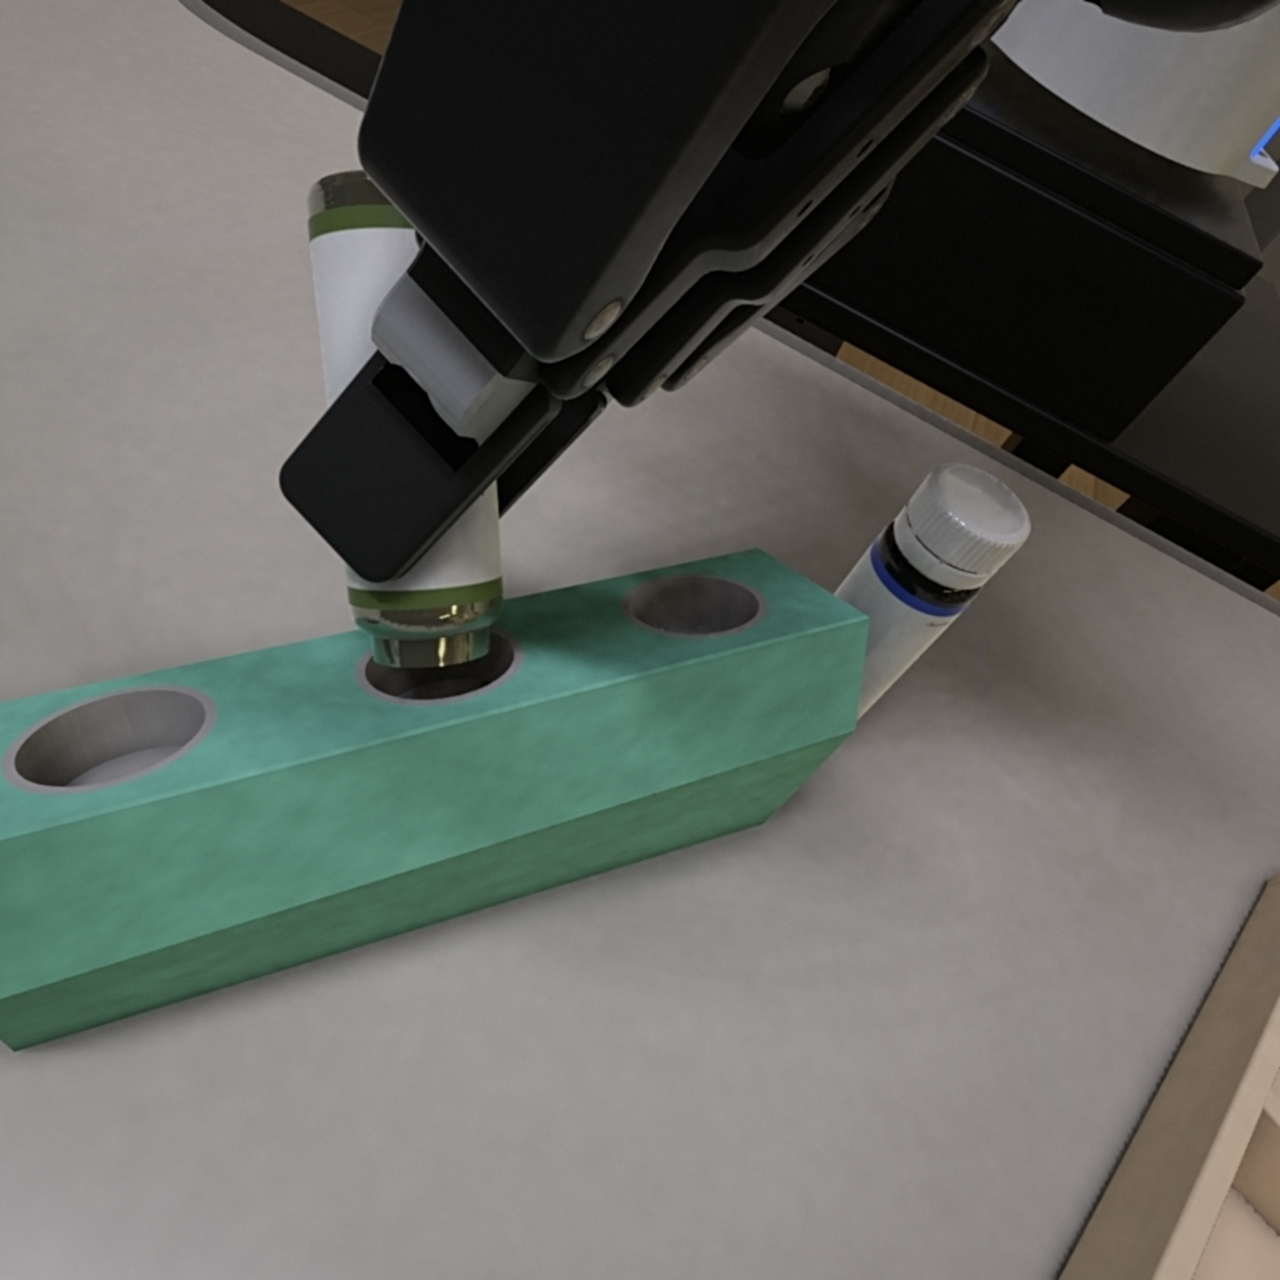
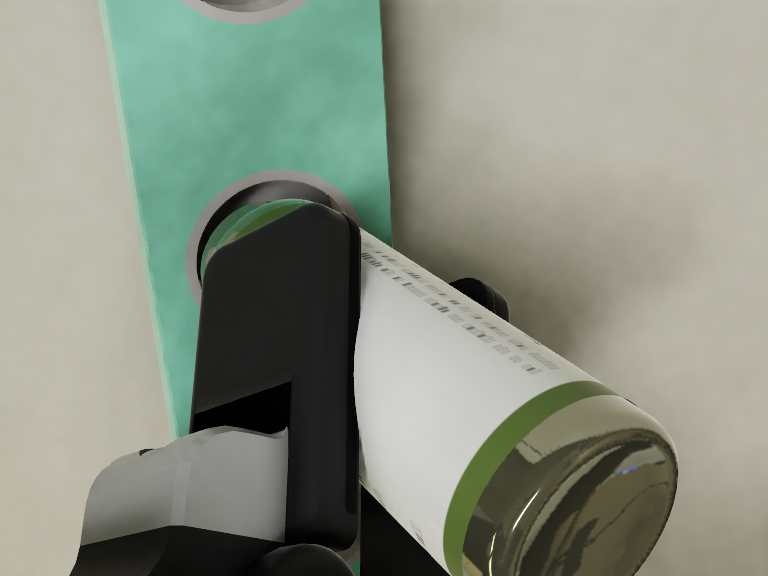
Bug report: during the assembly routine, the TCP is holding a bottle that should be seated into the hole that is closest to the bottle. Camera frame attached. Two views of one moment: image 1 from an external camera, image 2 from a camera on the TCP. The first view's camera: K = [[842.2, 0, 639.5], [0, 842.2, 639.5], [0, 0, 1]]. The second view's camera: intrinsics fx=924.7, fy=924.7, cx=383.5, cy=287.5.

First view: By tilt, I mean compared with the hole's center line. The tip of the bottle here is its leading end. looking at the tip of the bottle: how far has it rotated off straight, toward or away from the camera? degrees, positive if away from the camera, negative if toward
-15°
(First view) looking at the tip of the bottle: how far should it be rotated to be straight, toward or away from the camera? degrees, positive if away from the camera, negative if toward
+15°
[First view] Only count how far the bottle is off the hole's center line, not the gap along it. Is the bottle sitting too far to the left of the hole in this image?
Yes
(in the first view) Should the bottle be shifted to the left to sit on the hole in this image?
No
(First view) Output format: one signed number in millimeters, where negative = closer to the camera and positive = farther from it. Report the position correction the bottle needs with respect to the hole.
3.9
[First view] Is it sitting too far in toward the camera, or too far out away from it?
Too far in toward the camera
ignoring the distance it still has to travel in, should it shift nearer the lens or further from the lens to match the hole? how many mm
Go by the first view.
further from the lens, 3.9 mm
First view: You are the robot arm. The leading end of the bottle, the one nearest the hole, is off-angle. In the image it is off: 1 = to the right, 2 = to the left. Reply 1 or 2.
2
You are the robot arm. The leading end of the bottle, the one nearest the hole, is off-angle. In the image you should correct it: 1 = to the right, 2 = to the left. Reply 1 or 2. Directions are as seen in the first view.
1
